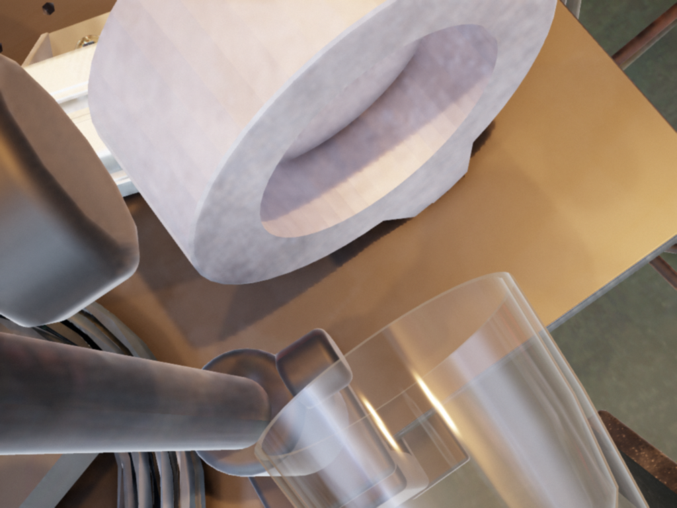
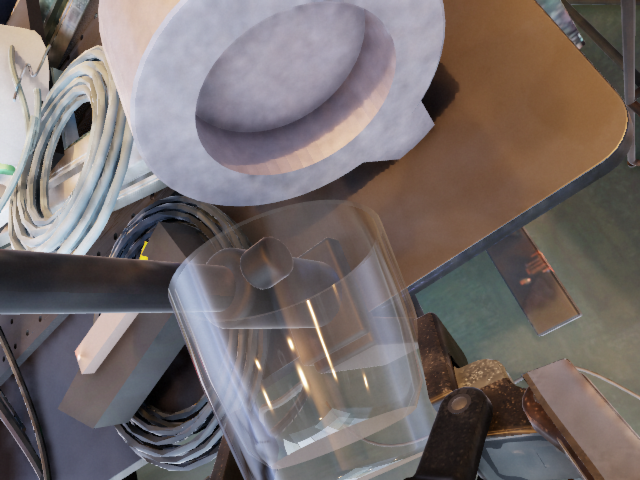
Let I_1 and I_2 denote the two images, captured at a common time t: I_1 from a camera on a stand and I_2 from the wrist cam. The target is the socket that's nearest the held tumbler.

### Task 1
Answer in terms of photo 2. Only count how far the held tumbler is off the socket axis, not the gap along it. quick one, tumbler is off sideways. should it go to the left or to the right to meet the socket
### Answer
to the right

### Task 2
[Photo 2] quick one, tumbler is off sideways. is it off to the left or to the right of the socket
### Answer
to the left

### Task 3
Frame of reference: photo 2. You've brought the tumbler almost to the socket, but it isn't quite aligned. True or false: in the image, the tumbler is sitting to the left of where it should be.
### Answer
True

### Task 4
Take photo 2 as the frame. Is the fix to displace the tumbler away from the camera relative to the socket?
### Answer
No

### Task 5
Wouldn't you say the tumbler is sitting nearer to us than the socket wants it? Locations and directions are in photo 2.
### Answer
No

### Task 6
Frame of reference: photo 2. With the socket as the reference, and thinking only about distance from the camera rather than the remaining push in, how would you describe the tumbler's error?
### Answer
Further from the camera than the target

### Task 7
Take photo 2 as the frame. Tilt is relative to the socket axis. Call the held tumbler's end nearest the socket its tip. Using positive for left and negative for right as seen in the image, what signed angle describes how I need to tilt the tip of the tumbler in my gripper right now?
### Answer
3°

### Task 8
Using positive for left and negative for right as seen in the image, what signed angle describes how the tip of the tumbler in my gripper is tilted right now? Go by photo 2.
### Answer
-3°
